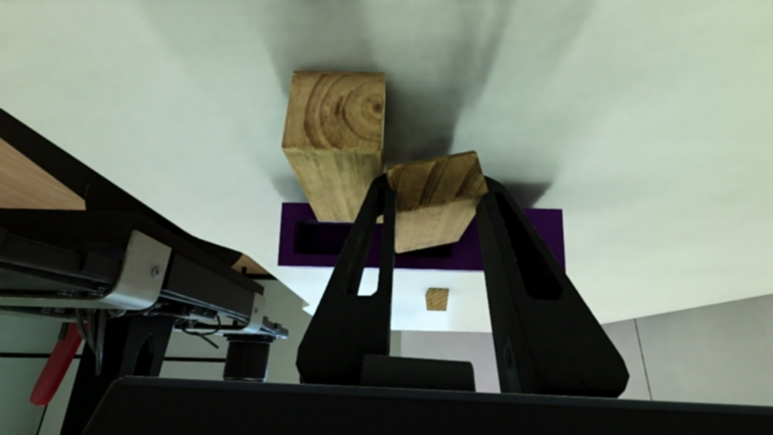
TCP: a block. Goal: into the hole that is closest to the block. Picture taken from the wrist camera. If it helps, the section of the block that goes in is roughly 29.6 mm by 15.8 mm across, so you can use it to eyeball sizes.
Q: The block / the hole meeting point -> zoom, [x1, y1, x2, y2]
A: [350, 140, 490, 280]
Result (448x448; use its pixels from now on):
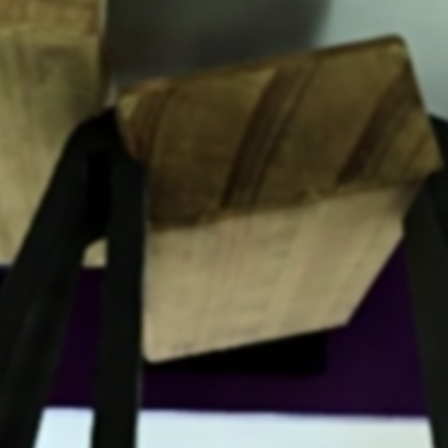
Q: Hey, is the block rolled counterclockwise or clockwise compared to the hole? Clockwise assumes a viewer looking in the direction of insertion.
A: Counterclockwise
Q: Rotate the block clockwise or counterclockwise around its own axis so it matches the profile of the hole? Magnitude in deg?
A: Clockwise, 12 deg
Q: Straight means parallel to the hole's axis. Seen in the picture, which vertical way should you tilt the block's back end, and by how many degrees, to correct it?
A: Down, 8°
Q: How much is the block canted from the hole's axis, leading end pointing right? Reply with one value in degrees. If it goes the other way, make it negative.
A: 1
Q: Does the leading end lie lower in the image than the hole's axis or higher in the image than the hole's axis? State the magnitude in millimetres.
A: Higher, 2.9 mm
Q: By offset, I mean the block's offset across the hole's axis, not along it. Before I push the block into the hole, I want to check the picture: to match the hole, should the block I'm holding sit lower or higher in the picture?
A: lower
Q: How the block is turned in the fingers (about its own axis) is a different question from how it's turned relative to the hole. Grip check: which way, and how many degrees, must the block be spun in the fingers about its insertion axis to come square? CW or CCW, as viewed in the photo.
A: CW 13°
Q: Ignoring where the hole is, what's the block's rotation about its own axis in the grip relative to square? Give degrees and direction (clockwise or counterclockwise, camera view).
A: 13° counterclockwise
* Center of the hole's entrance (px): (224, 317)
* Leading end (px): (234, 293)
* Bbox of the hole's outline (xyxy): [120, 259, 327, 375]
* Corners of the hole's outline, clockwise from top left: (122, 259), (326, 264), (327, 375), (120, 370)
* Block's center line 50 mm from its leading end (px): (269, 163)
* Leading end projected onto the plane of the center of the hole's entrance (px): (231, 297)
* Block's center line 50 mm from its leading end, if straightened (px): (282, 231)
